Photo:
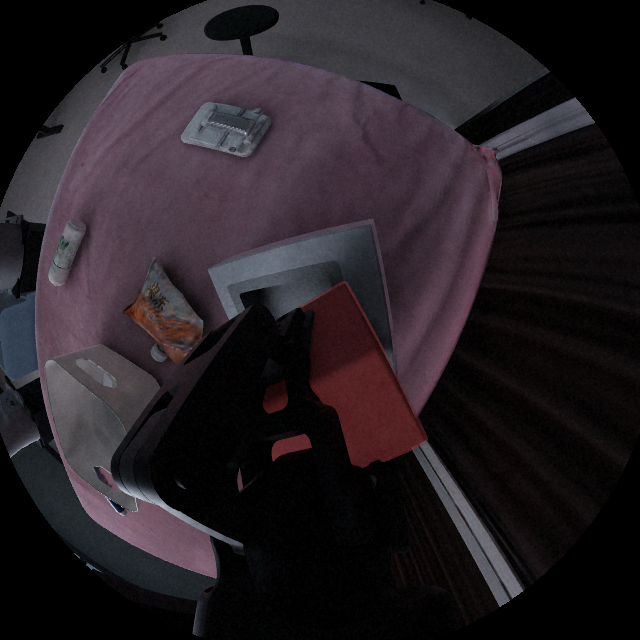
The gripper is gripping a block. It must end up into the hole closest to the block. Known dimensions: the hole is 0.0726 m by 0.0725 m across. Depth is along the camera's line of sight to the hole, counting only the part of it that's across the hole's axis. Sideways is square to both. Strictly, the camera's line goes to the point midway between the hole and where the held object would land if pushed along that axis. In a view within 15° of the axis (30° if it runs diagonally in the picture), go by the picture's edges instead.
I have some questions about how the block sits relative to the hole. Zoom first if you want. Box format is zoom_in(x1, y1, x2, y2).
zoom_in(190, 140, 530, 480)
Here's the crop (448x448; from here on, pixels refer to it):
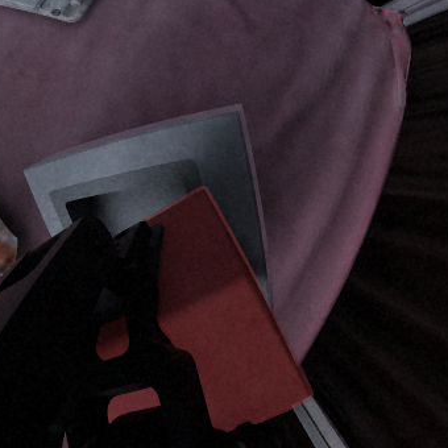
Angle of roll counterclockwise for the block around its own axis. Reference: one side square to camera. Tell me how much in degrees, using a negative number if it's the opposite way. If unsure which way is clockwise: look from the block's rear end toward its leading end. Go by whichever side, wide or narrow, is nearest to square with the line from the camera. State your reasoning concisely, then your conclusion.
Across its leading end, its midline runs from (117, 306) to (238, 242)
Square to the camera, that would run from (106, 285) to (244, 266)
So it's rolled about 24° counterclockwise
Answer: 24
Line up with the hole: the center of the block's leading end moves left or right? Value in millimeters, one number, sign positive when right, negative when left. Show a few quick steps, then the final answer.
Leading end at (175, 276), hole at (137, 249)
Gap along the axis ≈ 18.5 mm
Pushed straight in, it lands at (183, 256)
Its miss has a component of 43.5 px right
Scale that way ≈ 1.81 px/mm
Offset = 43.5 / 1.81 = 24.0 mm
Answer: -24.0
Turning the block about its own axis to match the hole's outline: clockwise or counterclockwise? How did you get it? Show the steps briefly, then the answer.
Across its leading end, its midline runs from (117, 306) to (238, 242)
Matched to the hole, that would run from (109, 293) to (243, 257)
So it's rolled about 15° counterclockwise
Answer: clockwise
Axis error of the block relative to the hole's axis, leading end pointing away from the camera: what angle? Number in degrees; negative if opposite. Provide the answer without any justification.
11
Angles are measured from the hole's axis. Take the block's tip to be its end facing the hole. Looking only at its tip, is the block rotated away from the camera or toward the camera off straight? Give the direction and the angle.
Away from the camera, 11°
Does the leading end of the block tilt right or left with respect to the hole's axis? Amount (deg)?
left, 15°
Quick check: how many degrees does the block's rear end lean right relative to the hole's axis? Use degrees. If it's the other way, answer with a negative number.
15
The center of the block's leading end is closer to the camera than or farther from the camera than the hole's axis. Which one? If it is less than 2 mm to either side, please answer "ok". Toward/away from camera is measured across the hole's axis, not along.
closer
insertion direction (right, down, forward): [0.25, -0.49, 0.83]
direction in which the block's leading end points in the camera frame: [-0.06, -0.45, 0.89]
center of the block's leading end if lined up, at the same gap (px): (125, 268)
